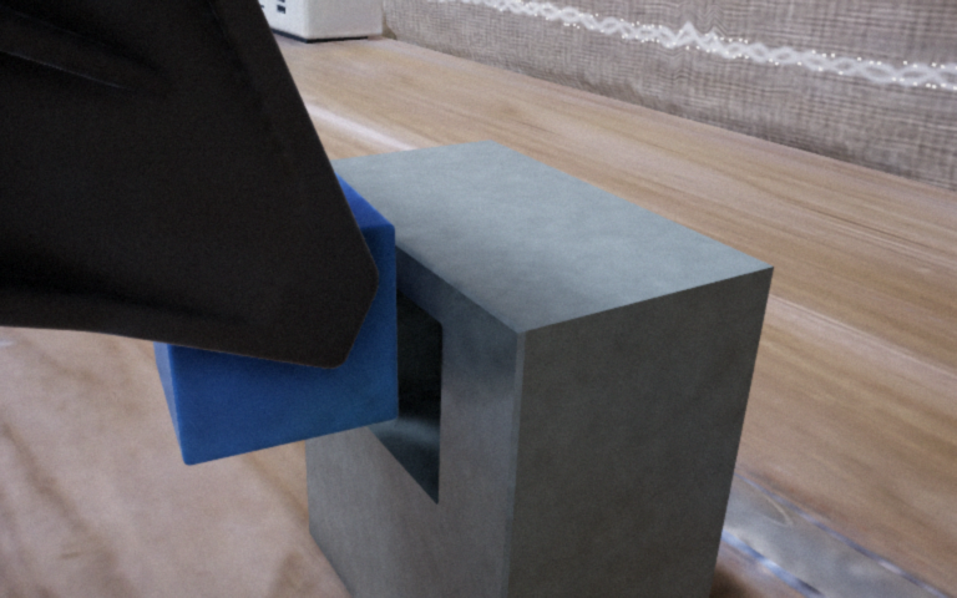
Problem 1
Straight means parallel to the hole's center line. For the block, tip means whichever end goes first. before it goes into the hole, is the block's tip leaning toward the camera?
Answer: yes
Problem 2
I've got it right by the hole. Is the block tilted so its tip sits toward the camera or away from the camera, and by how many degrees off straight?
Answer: Tip toward the camera, 6.5°
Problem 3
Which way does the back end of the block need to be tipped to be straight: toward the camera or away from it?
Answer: The back end needs to be tipped toward the camera.
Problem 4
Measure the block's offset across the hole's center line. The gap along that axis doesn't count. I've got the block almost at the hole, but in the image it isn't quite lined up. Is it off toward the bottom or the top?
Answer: top
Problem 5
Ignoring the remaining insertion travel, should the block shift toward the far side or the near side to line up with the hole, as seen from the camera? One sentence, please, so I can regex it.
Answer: It should shift toward the far side.
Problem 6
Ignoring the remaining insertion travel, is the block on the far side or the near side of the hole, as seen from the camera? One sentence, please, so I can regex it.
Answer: It is on the near side.
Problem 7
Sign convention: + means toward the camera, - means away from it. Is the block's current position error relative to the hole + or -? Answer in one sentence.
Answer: The error is +.
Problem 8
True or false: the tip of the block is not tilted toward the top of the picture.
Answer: True
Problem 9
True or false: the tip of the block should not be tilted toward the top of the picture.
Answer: False
